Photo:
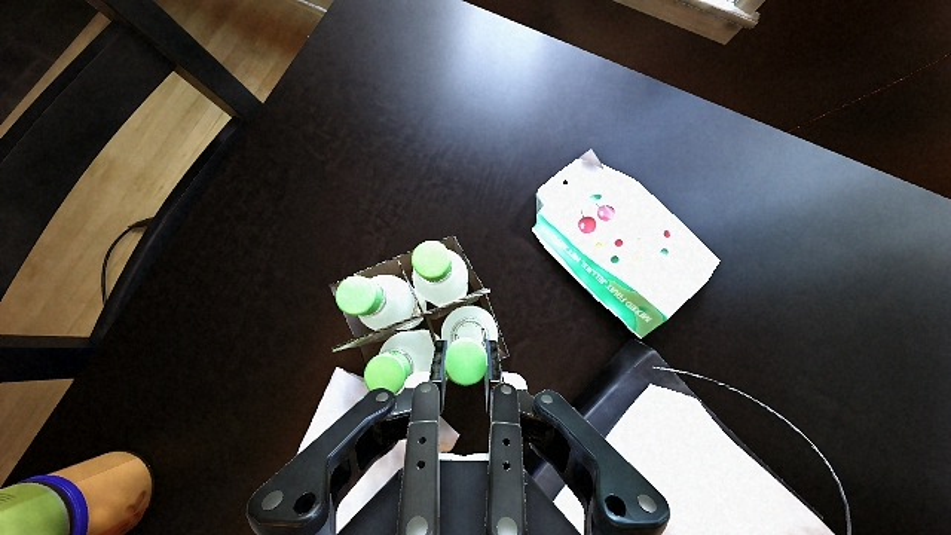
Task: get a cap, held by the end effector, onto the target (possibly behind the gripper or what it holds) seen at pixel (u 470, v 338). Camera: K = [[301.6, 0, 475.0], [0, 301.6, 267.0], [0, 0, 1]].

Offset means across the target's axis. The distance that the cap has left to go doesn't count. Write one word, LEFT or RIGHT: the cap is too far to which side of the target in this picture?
LEFT
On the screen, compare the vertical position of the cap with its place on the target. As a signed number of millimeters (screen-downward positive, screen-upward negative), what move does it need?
-12 mm
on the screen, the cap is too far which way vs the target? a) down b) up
a
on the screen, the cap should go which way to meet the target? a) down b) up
b
